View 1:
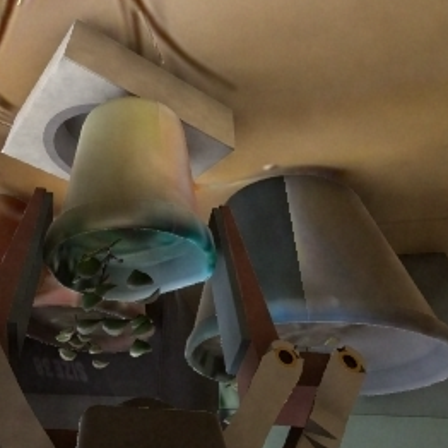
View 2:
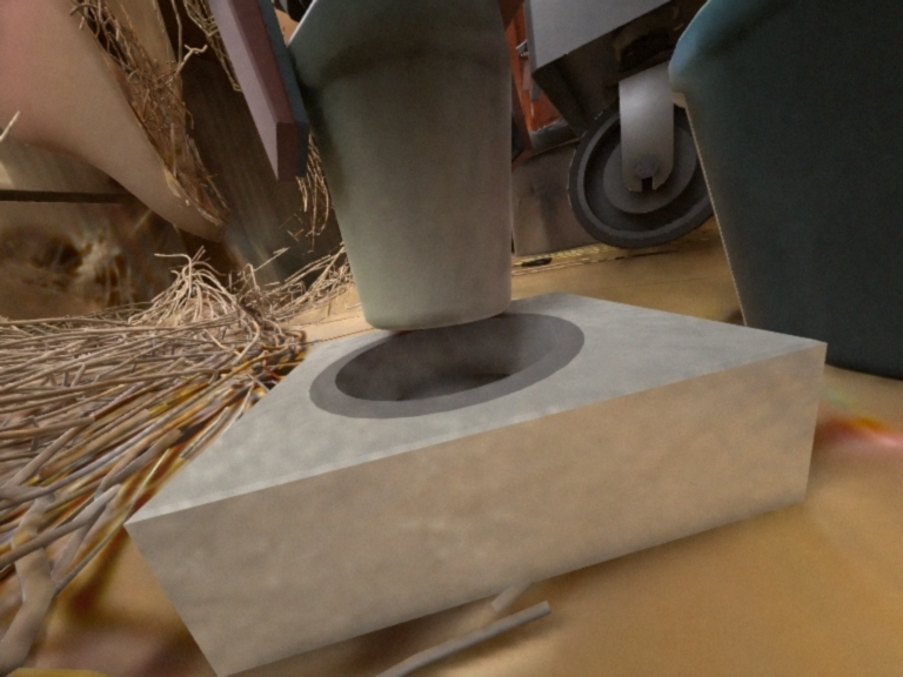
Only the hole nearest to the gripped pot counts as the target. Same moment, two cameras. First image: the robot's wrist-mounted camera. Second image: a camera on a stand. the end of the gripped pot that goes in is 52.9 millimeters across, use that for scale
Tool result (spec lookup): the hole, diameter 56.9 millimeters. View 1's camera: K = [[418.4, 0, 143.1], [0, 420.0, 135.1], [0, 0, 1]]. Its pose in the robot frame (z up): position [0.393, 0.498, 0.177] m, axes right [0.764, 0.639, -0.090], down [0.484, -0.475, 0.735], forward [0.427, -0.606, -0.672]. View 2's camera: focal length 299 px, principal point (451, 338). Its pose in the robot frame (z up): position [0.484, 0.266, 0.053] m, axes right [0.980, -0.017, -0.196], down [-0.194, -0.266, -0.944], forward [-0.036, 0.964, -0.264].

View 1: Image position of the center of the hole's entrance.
(105, 149)
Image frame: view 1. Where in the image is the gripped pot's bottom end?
(133, 130)
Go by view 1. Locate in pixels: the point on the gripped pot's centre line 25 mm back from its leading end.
(131, 170)
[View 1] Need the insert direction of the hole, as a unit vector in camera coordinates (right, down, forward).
[0.09, -0.74, 0.67]
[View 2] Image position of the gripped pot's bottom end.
(439, 315)
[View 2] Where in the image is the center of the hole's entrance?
(444, 347)
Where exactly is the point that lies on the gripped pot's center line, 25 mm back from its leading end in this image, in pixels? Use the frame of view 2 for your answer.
(429, 241)
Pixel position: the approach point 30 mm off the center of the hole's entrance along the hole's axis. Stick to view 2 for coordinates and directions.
(419, 231)
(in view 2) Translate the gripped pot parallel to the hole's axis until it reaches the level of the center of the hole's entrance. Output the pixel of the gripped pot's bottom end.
(441, 326)
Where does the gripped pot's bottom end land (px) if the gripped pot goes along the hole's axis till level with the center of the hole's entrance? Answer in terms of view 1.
(133, 124)
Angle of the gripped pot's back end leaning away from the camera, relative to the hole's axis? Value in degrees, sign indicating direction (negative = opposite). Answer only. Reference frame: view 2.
3
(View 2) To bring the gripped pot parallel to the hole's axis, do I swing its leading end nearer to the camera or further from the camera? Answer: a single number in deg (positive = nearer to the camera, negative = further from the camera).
-3
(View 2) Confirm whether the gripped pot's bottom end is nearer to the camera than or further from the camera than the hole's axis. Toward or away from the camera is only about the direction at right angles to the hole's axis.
further
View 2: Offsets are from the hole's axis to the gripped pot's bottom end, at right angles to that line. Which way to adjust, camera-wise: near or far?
Near.
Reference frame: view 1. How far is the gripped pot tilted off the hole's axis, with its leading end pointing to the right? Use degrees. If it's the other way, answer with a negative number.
-5
